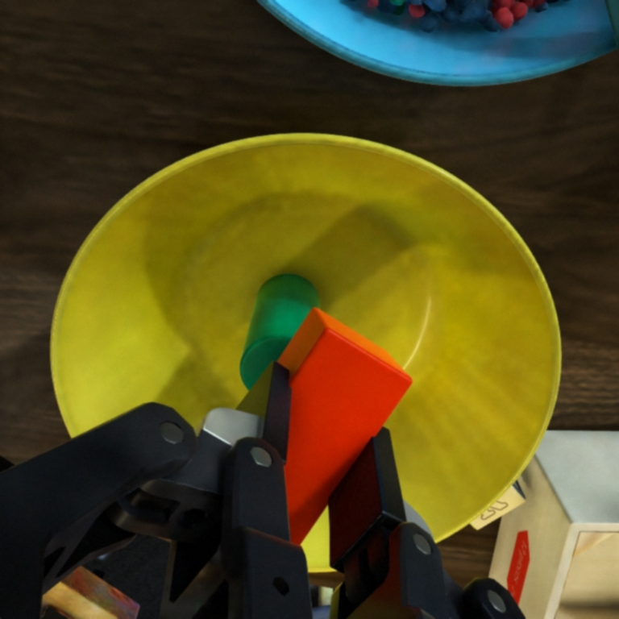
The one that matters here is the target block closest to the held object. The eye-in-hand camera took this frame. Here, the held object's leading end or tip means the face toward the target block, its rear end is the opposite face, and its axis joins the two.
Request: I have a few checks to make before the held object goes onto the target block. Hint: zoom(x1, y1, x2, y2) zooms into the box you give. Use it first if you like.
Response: zoom(190, 270, 480, 560)
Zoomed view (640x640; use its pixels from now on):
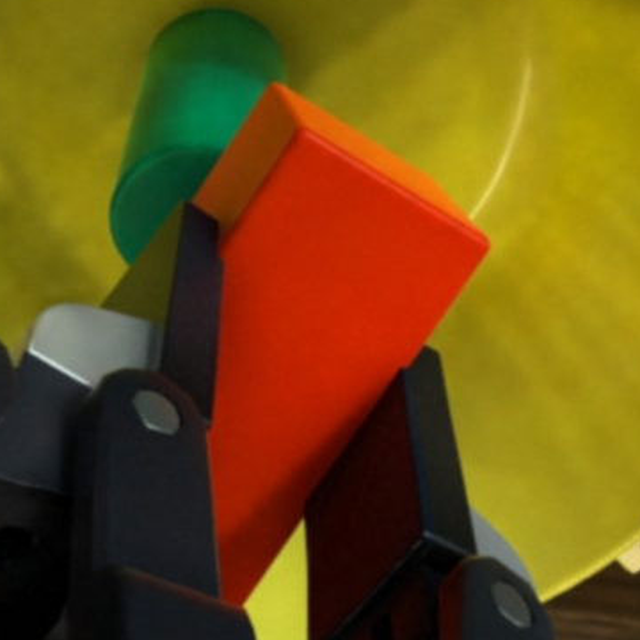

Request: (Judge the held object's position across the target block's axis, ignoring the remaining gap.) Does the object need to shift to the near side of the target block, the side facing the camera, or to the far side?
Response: near

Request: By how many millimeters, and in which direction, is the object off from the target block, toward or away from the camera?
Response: 2.2 mm away from the camera

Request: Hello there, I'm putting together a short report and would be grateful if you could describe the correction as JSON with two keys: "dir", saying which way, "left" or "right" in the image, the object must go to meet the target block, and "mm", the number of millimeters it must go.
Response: {"dir": "left", "mm": 7.1}

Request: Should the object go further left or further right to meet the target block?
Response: left

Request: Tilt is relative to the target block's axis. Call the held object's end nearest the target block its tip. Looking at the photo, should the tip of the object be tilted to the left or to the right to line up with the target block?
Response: To the right.

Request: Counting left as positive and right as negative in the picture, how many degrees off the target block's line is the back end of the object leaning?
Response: -7°

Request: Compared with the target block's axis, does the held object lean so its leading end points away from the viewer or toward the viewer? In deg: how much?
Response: Away, 13 degrees

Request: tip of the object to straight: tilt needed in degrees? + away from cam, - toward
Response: -13°

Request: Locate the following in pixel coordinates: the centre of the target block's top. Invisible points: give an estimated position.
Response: [199, 224]

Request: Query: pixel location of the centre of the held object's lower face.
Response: [240, 298]

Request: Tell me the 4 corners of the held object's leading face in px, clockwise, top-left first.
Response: [270, 76], [434, 178], [212, 504], [46, 417]

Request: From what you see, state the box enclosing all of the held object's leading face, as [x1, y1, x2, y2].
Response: [46, 76, 434, 504]

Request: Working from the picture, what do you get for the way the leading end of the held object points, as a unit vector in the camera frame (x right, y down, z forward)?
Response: [-0.12, -0.21, 0.97]

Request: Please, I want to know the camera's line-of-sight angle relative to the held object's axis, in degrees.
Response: 23 degrees

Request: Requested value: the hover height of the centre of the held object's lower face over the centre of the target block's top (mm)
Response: 15.6 mm

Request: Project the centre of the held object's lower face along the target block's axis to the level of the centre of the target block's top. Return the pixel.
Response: [243, 240]

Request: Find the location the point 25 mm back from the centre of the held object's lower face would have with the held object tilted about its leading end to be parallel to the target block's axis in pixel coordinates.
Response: [235, 412]
